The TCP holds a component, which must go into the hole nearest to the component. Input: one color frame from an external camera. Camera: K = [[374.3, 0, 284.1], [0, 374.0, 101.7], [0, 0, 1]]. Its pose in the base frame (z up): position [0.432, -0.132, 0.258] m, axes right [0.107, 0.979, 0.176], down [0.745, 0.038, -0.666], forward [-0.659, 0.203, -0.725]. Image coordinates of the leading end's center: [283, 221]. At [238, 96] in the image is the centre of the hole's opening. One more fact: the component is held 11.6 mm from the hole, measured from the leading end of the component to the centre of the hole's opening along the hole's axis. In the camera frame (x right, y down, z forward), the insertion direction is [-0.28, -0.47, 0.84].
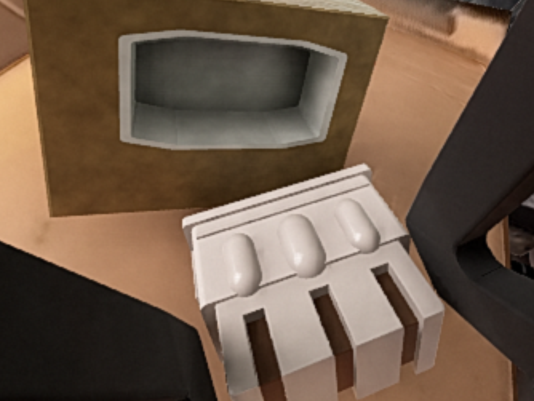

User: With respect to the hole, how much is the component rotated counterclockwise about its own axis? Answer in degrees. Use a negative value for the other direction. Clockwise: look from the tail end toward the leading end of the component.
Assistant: 17
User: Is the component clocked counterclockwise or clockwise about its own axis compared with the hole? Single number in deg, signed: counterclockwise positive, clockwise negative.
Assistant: 17
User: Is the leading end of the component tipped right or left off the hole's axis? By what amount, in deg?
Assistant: left, 1°
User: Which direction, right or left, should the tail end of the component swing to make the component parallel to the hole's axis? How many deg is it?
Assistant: left, 1°
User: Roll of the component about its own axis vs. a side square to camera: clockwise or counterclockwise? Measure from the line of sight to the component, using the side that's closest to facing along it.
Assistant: clockwise
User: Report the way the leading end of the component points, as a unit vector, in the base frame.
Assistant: [-0.93, -0.13, -0.34]
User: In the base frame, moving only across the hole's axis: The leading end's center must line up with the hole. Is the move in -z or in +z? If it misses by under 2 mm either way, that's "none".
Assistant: +z
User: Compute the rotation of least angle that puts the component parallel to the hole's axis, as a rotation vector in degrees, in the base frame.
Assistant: [0, 0, -1]
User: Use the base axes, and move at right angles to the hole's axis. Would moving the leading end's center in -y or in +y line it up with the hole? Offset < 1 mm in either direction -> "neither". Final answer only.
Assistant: -y
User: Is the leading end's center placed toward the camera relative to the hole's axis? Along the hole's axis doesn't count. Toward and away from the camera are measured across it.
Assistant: no
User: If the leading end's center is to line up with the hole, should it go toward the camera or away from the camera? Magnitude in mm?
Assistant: toward, 29 mm
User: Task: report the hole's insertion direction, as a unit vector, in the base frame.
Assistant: [-0.93, -0.12, -0.34]
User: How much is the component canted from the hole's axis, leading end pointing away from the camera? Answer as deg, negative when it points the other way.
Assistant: 0
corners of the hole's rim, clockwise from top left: [130, 31], [341, 49], [316, 144], [130, 145]
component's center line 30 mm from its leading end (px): [335, 350]
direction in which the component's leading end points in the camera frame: [-0.29, -0.47, 0.83]
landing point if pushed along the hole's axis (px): [271, 188]
